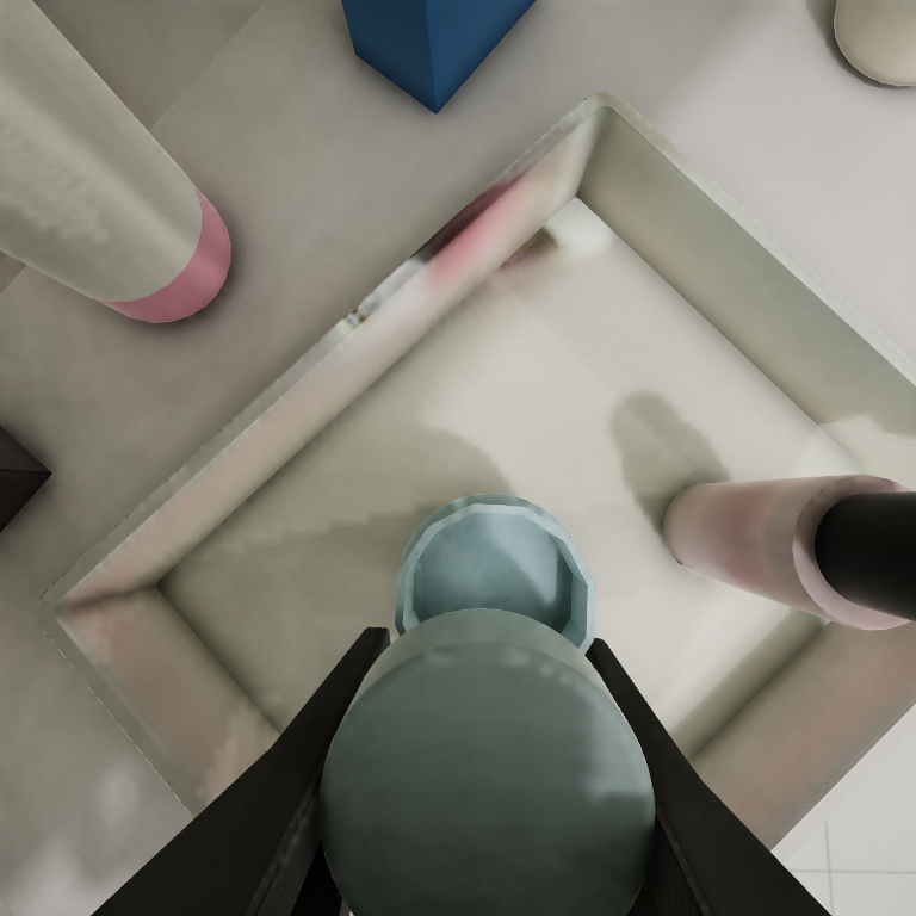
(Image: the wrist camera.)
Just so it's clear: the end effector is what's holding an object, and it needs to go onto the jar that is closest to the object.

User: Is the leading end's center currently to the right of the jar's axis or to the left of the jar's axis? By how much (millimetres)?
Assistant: Left, 4 mm
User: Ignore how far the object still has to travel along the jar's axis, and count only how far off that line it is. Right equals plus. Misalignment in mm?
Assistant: -4 mm
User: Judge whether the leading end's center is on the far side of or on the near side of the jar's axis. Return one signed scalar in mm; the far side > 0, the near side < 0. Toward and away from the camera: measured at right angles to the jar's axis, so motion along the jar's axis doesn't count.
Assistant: 19
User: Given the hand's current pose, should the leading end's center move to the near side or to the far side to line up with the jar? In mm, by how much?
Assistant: Near side, 19 mm
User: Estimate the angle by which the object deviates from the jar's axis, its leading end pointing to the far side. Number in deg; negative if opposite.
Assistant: -4
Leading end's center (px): (482, 740)
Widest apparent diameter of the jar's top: 208 px
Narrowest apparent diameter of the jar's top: 200 px
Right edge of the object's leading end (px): (617, 730)
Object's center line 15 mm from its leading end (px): (484, 813)
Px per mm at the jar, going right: 5.6
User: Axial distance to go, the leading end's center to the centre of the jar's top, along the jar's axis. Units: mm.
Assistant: Can't tell exactly when looking along the axis: roughly 3 to 14 mm. A side view would settle it.
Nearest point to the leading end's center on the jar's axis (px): (497, 616)
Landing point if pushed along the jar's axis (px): (481, 716)
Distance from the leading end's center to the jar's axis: 19 mm
